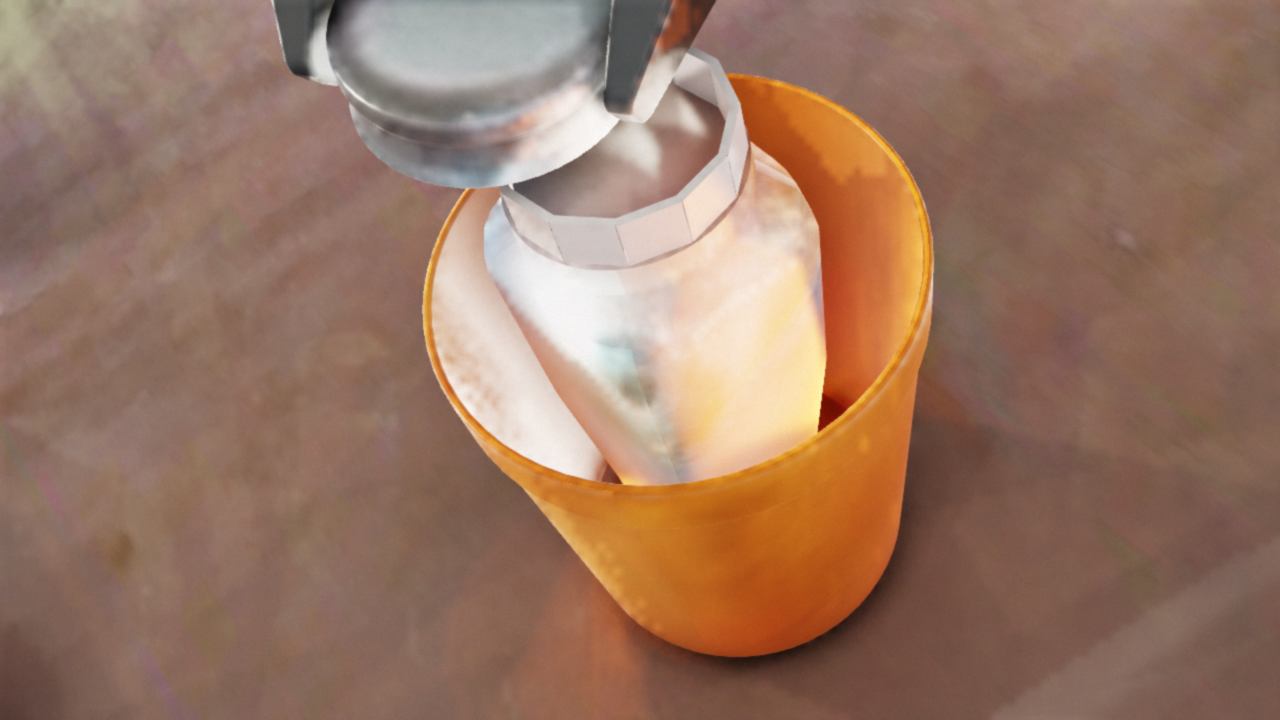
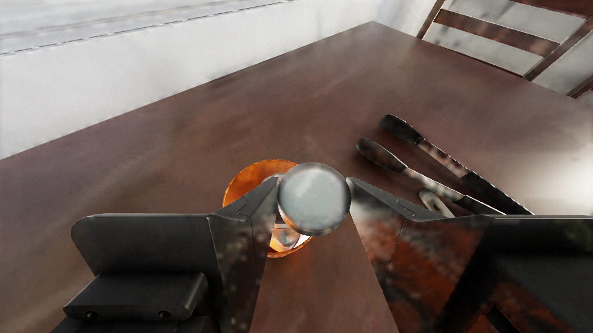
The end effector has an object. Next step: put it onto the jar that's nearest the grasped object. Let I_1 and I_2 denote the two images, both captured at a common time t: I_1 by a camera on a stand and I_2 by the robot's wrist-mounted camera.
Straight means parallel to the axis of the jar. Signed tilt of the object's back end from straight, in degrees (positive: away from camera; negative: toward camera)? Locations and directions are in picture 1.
-2°

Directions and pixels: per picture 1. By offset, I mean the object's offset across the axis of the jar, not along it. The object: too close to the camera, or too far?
Too far

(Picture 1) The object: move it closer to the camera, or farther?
Closer

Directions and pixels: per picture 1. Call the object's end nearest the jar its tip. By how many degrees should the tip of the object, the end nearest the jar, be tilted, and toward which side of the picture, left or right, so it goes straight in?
4° to the right

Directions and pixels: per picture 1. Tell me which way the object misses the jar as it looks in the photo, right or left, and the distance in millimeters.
Left, 13.0 millimeters

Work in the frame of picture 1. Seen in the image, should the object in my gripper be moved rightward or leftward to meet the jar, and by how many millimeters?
Rightward, 13.0 mm

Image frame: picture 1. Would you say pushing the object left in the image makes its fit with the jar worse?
Yes
